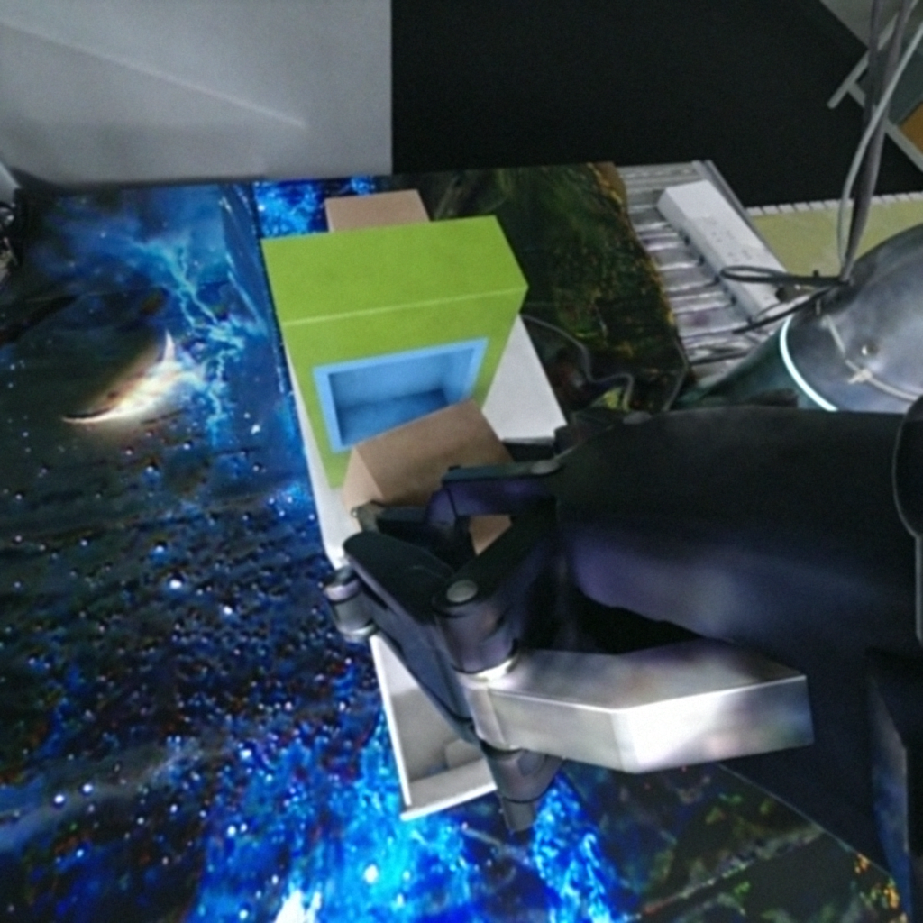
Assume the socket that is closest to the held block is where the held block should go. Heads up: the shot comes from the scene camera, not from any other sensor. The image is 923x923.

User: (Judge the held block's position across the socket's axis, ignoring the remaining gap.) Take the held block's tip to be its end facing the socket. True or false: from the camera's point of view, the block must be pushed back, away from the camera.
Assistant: False
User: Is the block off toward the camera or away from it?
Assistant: away
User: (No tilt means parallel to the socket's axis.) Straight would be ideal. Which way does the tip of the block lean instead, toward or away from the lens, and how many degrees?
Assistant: Toward the lens, 6.6°
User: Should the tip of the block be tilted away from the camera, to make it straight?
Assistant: Yes
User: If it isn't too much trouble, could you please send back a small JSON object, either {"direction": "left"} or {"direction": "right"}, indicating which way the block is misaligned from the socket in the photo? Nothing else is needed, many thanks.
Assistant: {"direction": "left"}
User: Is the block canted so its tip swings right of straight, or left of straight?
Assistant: Left
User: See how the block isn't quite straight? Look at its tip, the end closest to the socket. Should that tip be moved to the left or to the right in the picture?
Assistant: Right
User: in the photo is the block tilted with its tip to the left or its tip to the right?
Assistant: left
